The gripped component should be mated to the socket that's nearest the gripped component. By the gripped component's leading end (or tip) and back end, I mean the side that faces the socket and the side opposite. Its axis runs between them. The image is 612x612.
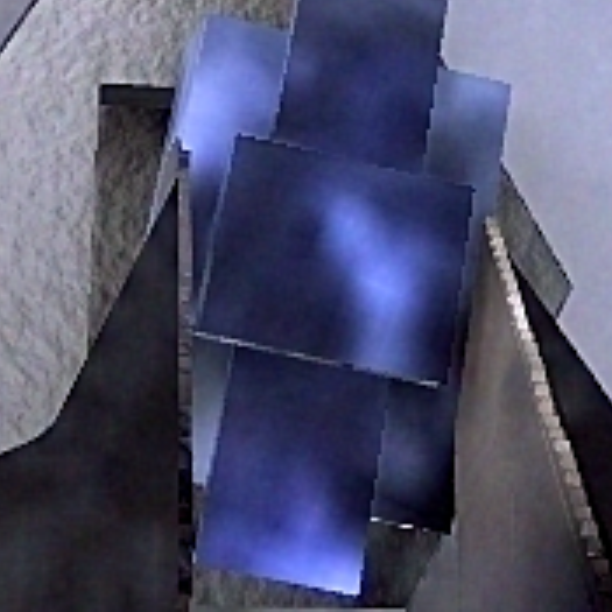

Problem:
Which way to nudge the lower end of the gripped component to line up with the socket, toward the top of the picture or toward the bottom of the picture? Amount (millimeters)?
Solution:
Up, 3 mm

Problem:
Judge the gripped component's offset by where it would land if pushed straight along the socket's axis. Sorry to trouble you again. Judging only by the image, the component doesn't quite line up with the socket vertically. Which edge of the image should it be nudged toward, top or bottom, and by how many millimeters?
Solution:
Top, 3 mm

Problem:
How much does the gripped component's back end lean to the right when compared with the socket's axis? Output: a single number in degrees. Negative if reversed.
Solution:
1
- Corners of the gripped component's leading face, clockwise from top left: [184, 46], [465, 111], [405, 526], [99, 464]
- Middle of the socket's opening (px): [227, 270]

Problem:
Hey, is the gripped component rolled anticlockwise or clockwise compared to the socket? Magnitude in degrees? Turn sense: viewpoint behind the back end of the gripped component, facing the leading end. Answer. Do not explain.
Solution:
Clockwise, 9°

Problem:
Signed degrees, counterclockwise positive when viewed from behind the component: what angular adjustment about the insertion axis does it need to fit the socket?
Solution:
+9

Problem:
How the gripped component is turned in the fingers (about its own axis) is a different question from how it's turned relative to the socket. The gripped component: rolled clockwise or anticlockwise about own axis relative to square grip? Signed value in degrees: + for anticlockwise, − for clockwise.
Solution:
0
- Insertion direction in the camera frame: [-0.16, 0.32, 0.93]
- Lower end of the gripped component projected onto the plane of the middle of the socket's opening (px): [241, 309]
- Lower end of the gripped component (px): [291, 278]
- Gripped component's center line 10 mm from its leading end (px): [329, 262]

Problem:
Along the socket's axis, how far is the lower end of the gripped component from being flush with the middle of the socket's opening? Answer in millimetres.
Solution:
Can't tell exactly from nearly end-on: about 16 to 29 mm. A side view would settle it.
